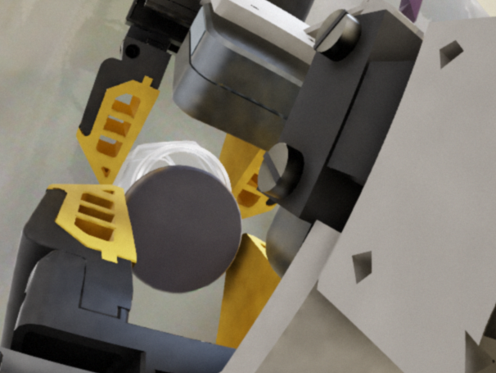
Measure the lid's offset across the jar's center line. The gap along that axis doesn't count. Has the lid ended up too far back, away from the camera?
No
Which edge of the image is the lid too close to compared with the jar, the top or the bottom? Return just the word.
bottom
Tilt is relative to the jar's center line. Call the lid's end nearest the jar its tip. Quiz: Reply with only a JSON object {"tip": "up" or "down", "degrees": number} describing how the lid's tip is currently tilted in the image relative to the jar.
{"tip": "up", "degrees": 4}
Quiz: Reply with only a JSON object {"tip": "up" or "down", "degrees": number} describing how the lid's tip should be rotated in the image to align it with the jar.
{"tip": "down", "degrees": 4}
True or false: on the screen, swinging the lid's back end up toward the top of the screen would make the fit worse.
False
